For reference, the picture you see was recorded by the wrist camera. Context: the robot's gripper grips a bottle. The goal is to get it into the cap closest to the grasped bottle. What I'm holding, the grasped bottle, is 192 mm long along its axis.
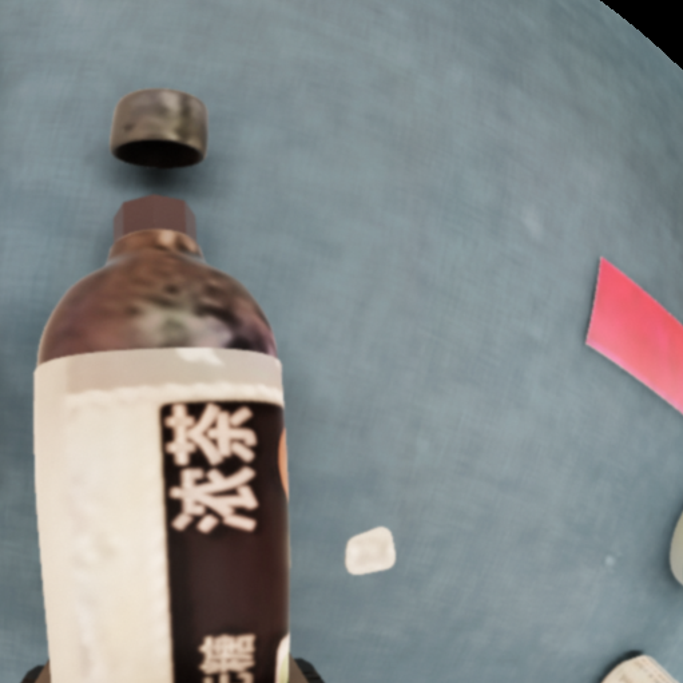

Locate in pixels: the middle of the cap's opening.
[157, 154]
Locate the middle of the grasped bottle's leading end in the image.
[154, 216]
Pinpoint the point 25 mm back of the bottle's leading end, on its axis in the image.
[156, 289]
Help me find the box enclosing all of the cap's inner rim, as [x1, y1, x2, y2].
[115, 139, 200, 167]
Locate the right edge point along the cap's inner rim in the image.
[200, 158]
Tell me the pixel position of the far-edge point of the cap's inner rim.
[156, 167]
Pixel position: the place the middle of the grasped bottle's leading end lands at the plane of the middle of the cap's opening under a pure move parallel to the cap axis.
[159, 154]
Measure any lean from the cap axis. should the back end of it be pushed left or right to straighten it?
left
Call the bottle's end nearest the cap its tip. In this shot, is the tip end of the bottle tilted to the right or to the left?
It's tilted to the left.
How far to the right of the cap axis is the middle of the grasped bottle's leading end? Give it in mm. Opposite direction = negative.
+0.6
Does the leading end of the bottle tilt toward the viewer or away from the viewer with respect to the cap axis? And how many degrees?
19° away
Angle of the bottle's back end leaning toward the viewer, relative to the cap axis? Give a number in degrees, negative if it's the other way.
+19
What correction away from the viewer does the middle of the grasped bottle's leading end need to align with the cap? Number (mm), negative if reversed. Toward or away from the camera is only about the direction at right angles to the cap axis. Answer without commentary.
+0.4
